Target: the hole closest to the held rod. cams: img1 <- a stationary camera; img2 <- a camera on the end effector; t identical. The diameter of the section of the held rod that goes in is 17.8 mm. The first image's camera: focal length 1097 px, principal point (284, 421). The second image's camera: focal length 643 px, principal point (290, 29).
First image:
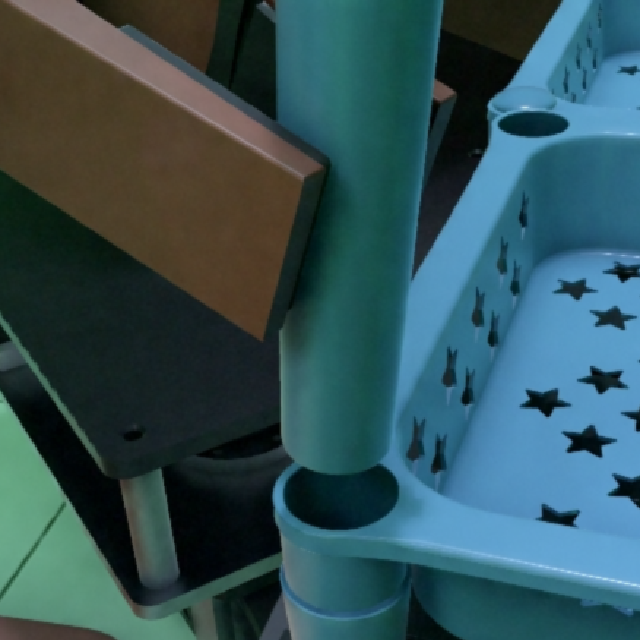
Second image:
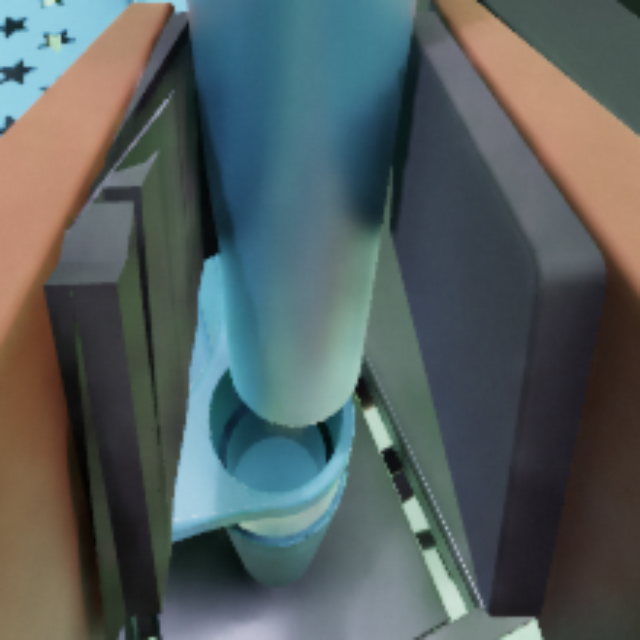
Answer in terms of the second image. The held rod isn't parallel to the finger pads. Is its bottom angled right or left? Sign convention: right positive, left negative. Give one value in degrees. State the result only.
-1

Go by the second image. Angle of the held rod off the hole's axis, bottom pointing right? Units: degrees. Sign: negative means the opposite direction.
0

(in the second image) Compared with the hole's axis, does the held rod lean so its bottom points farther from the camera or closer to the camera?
closer

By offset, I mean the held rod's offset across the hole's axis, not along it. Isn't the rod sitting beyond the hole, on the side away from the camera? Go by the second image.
Yes
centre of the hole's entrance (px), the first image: (341, 490)
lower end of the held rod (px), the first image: (336, 441)
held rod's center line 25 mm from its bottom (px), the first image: (342, 310)
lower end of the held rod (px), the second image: (294, 361)
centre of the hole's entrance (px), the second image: (275, 412)
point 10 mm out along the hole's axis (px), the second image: (274, 384)
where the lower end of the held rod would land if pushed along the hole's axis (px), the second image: (293, 399)
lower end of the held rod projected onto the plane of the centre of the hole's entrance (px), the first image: (339, 502)
